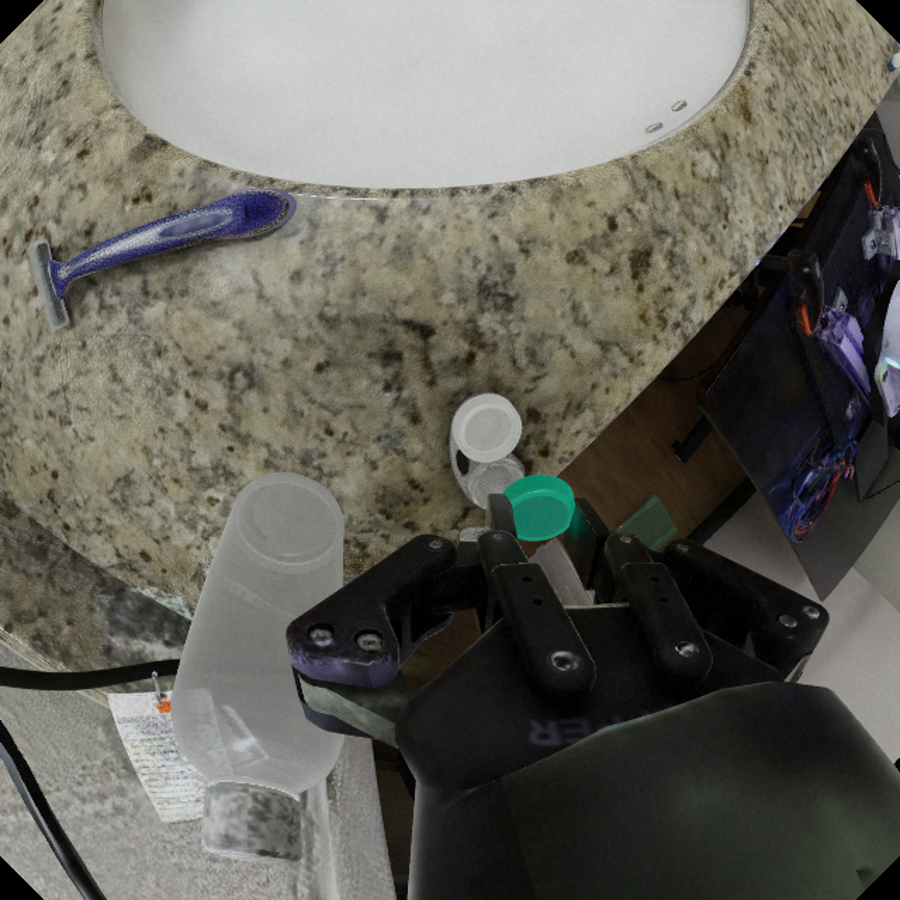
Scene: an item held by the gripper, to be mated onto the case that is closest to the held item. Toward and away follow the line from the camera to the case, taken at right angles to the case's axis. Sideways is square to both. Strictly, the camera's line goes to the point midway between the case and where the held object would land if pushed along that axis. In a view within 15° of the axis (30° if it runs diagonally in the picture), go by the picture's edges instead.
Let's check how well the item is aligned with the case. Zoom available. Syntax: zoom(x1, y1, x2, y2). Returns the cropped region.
zoom(420, 390, 660, 630)
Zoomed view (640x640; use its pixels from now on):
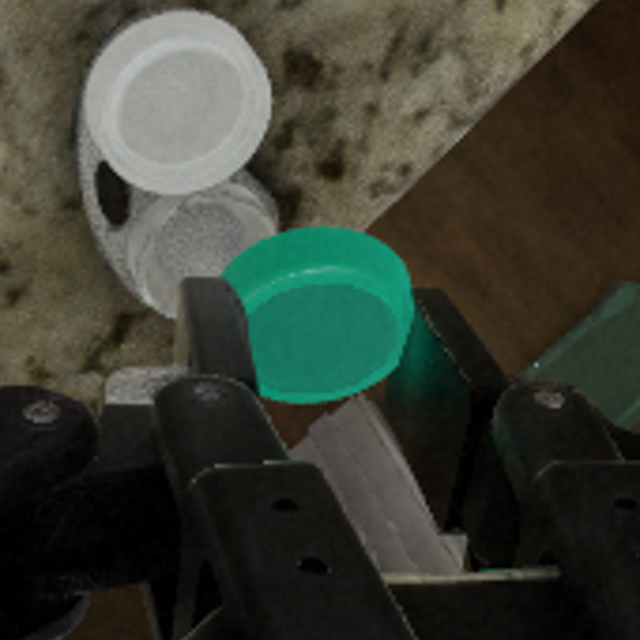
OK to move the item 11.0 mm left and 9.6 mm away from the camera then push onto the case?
Not yet. Tilt the item's back end 17° right, pivoting on its leading end. Then make that move, and push it straight on.
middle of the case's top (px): (208,259)
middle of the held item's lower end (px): (310,301)
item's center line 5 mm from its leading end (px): (314,324)
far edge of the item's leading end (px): (344,360)
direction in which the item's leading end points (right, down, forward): [0.04, -0.62, 0.79]
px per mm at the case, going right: 5.5
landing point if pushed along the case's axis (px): (238,192)
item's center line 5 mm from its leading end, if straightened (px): (322,319)
